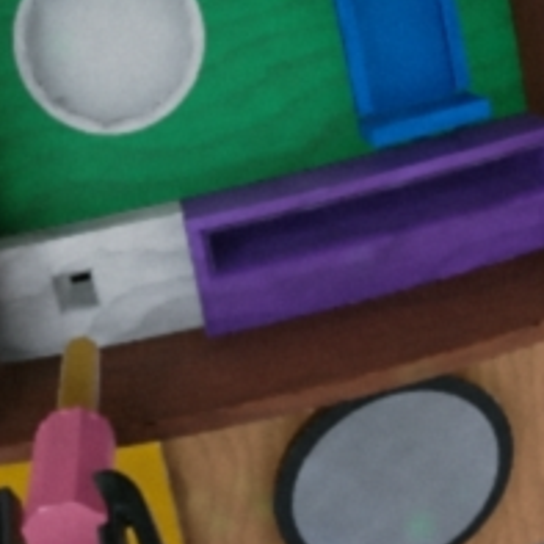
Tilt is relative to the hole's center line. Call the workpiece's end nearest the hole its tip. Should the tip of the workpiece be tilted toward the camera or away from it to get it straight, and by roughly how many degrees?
Away from the camera, 5°
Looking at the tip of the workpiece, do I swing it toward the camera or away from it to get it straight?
Away
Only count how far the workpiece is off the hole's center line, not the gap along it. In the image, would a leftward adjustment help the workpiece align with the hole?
Yes
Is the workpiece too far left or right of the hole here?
right
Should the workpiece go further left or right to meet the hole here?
left
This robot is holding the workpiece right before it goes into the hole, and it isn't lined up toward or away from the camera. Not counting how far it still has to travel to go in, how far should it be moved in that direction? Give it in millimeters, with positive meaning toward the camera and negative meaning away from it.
+2.2 mm
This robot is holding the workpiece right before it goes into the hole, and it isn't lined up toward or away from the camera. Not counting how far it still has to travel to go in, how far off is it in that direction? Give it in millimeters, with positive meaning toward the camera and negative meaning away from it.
-2.2 mm
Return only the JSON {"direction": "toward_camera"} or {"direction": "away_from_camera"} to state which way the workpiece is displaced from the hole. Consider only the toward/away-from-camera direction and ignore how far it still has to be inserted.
{"direction": "away_from_camera"}
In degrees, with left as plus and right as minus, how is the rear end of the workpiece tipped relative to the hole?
-3°
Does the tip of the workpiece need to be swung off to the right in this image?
Yes.
